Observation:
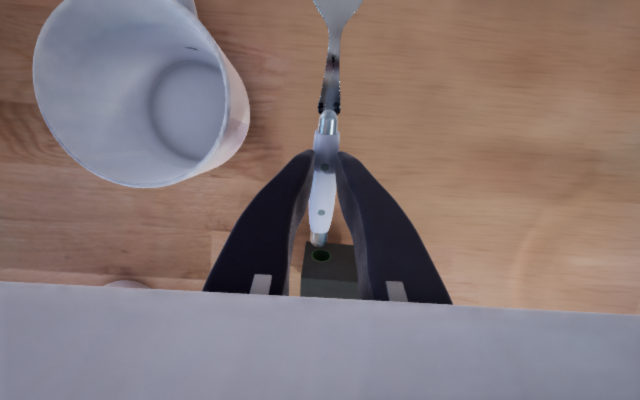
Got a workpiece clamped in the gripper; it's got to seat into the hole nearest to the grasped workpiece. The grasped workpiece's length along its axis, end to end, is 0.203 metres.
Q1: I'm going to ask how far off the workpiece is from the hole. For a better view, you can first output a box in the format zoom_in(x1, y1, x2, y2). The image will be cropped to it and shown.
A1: zoom_in(260, 190, 360, 290)
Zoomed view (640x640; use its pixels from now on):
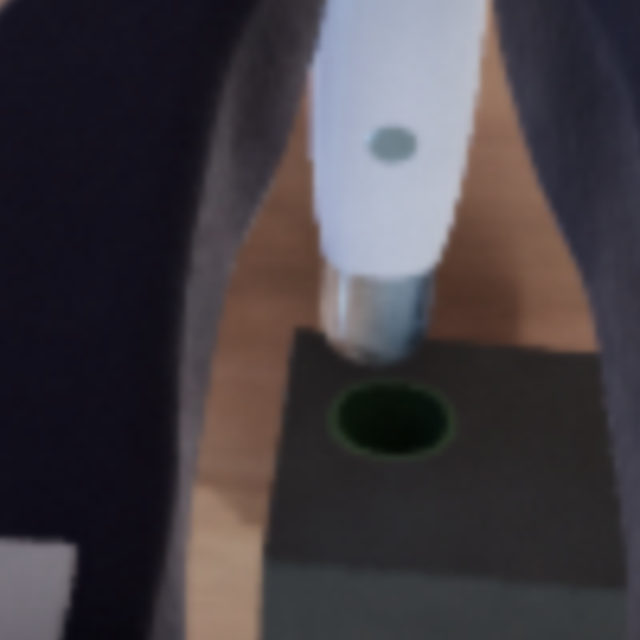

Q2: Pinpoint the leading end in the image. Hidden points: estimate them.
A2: (373, 354)

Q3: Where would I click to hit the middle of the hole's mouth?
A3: (392, 420)

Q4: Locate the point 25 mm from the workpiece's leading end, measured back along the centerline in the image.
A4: (385, 198)

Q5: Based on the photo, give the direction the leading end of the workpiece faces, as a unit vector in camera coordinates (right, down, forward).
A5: [-0.06, 0.79, 0.60]

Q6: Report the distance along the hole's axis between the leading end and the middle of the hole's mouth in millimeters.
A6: 11.1 mm

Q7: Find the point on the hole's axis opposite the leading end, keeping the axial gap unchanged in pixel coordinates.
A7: (398, 357)

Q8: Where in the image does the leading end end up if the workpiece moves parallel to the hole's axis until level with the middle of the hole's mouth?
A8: (367, 417)
